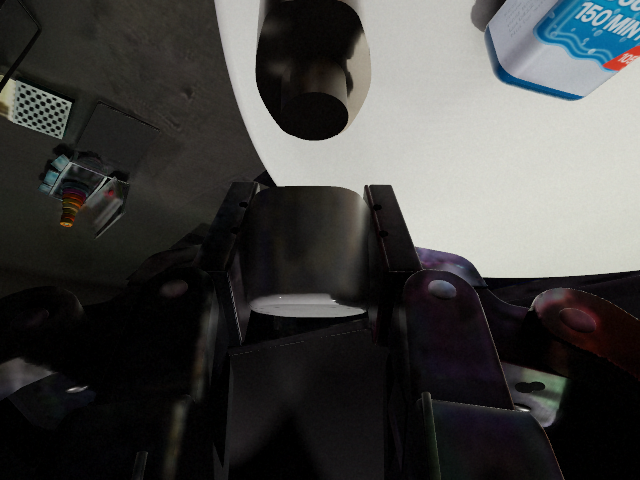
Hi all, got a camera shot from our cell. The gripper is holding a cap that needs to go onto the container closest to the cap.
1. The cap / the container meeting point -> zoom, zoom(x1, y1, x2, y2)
zoom(110, 0, 480, 370)
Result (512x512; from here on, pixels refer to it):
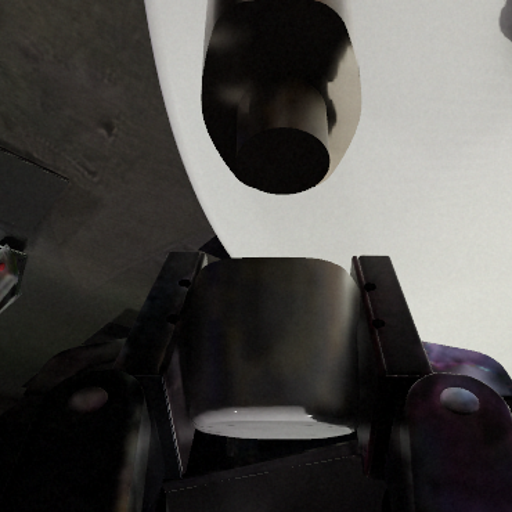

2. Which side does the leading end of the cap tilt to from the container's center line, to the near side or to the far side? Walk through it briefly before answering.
If it were straight, the cap would be seen about 64° from end-on
It's seen about 71° from end-on
Its tail end leans 71 - 64 = 7° to the far side, so its leading end points to the near side
Answer: near side

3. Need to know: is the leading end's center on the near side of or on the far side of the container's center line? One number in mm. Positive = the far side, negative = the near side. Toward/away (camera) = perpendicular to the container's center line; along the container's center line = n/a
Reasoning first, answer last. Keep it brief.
Leading end at (277, 307), container at (284, 164)
Gap along the axis ≈ 25.7 mm
Pushed straight on, it lands at (276, 197)
Its miss has a component of 33.3 px to the far side
Scale that way ≈ 3.35 px/mm
Offset = 33.3 / 3.35 = 9.9 mm
Answer: 9.9

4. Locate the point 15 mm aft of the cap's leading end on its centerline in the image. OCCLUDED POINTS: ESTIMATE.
(277, 385)

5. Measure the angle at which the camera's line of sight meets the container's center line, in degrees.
48

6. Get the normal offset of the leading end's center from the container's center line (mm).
10.1
